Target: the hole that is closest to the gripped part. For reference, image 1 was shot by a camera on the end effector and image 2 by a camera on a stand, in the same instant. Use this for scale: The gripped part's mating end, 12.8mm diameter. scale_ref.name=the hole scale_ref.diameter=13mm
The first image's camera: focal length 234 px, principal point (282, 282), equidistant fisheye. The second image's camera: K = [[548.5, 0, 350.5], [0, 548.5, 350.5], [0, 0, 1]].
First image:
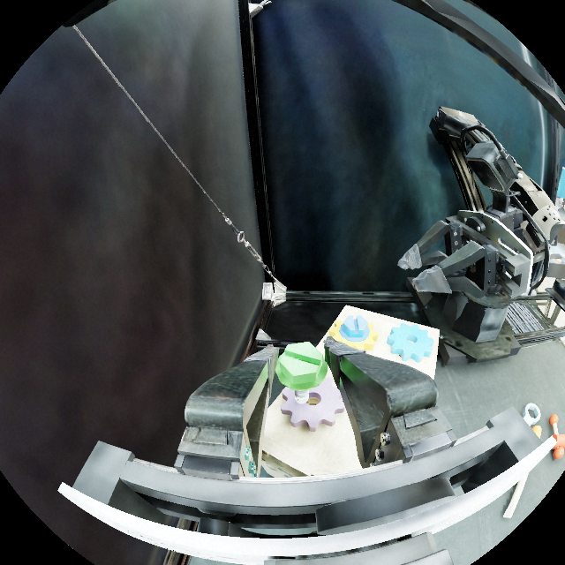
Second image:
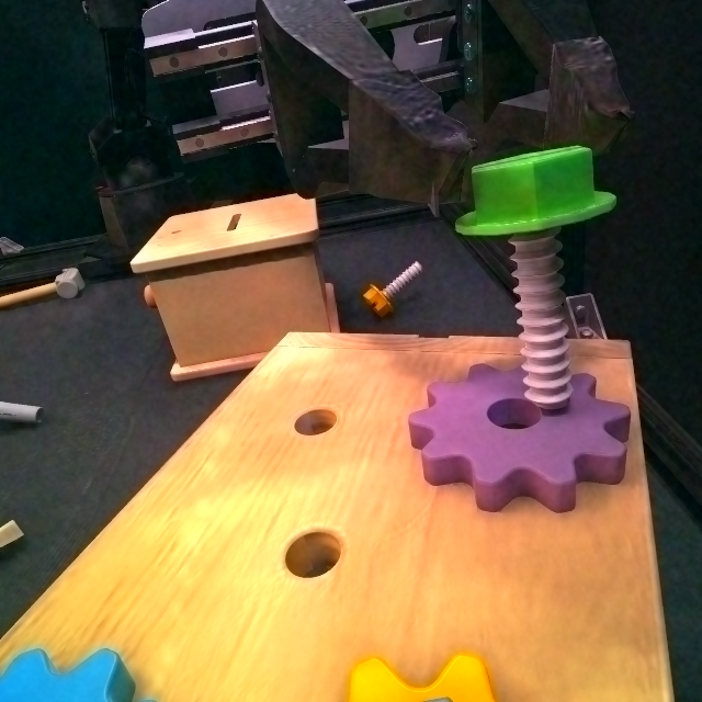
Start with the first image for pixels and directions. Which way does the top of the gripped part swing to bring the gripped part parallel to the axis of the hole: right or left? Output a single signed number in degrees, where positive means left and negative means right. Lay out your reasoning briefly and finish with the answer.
Leading end at (301, 398)
50 mm back along its center line: (301, 366)
If it were straight, that would be at (300, 358)
The difference has a component of 1.6 px right
At about 1.54 px/mm, that's 1.6 / 1.54 = 1.0 mm
Its top leans asin(1.0 / 50) = 1° that way, so its leading end points left
So: 1

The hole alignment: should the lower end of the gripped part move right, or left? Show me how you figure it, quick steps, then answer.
Leading end at (301, 398), hole at (313, 398)
Gap along the axis ≈ 1.4 mm
Pushed straight in, it lands at (301, 398)
Its miss has a component of 11.1 px left
Scale that way ≈ 1.23 px/mm
Offset = 11.1 / 1.23 = 9.0 mm
So: right

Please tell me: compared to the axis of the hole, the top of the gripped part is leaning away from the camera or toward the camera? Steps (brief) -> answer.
If it were straight, the gripped part would be seen about 32° from end-on
It's seen about 24° from end-on
Its top leans 32 - 24 = 8° toward the camera, so its leading end points away from the camera
So: toward

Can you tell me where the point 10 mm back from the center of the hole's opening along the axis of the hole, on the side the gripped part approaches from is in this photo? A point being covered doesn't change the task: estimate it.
(313, 392)

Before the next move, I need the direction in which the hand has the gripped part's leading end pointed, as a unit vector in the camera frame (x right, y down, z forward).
[0.07, 0.79, 0.61]

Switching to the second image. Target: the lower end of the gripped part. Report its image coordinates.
(547, 400)

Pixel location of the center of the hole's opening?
(514, 412)

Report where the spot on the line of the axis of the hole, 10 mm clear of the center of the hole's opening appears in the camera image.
(513, 379)

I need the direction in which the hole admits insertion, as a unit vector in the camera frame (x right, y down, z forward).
[0.16, 0.87, 0.47]

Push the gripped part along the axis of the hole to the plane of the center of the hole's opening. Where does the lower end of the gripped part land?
(547, 404)

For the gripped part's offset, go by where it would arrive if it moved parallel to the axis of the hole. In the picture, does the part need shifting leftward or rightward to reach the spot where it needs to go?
It needs shifting leftward.

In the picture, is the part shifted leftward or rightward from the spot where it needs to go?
It's shifted rightward.
